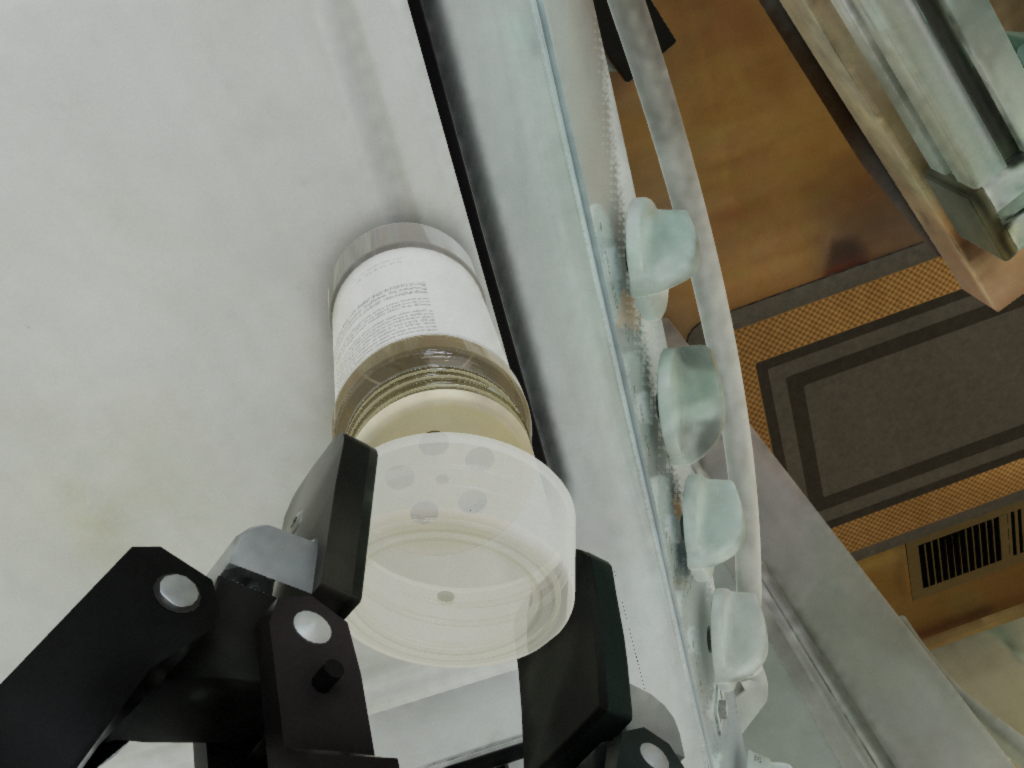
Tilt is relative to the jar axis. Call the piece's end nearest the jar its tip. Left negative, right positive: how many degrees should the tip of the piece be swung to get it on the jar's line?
-14°
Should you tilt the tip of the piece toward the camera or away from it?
away
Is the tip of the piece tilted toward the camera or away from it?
toward
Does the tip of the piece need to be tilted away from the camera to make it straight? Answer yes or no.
yes
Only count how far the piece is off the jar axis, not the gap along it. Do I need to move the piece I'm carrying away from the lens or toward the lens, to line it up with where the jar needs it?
I need to move it away from the lens.
